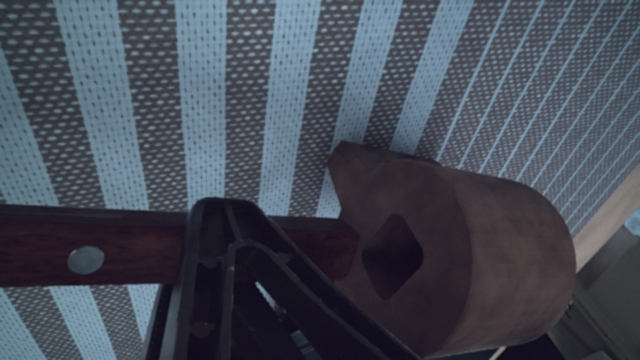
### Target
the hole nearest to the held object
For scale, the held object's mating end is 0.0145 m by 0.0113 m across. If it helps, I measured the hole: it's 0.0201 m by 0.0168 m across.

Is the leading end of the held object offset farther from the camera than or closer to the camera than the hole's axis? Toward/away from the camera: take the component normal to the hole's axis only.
Farther

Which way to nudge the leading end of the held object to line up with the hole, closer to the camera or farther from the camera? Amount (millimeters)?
7.0 mm closer

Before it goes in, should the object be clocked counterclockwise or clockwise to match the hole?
clockwise

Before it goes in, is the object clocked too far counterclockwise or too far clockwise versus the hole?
counterclockwise

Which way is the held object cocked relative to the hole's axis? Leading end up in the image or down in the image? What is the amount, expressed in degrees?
1 degree up

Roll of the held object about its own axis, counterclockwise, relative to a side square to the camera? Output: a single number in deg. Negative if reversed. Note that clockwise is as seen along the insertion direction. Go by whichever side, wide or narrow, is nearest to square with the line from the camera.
-29
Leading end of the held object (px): (346, 249)
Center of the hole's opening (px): (390, 256)
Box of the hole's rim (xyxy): [357, 207, 428, 305]
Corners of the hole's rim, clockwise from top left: (396, 207), (428, 258), (383, 305), (357, 254)
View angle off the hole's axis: 46 degrees
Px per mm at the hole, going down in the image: 3.8
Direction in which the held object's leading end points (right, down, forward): [0.81, 0.10, 0.58]
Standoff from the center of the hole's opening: 9.3 mm
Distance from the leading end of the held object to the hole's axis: 7.1 mm
